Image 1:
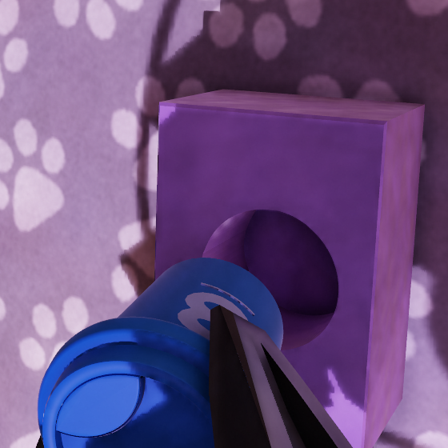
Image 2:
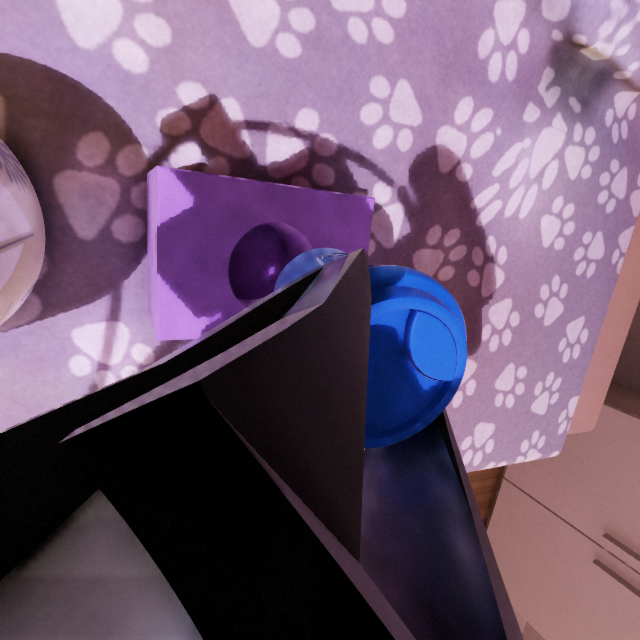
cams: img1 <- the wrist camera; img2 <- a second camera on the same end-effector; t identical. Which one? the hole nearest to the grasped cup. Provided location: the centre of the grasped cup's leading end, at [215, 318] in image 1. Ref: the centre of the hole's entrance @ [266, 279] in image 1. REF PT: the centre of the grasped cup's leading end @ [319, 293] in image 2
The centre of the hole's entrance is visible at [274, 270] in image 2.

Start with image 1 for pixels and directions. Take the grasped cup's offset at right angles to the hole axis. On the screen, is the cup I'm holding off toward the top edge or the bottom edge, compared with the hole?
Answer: top
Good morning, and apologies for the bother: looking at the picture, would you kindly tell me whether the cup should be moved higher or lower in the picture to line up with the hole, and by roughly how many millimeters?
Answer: Lower, by 1.2 mm
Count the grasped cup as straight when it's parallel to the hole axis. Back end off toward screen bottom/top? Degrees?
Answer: Toward screen bottom, 9°
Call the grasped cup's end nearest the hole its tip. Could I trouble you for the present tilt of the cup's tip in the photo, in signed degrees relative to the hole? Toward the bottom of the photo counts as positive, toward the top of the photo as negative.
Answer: -9°
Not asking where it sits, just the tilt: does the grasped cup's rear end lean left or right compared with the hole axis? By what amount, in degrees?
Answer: right, 9°
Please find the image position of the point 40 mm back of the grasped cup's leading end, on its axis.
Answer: [148, 438]
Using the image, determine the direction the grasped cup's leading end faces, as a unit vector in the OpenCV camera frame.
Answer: [0.36, -0.30, 0.88]
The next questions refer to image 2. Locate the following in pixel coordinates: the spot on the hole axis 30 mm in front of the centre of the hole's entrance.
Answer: [312, 286]
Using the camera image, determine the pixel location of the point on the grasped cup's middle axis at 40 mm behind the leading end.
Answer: [380, 366]
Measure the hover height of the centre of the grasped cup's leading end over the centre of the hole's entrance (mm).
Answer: 32.5 mm
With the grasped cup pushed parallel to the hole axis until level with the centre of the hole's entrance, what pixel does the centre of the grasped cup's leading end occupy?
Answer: [277, 275]
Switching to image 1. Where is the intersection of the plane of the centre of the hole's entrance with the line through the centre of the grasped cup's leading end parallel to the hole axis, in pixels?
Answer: [273, 275]
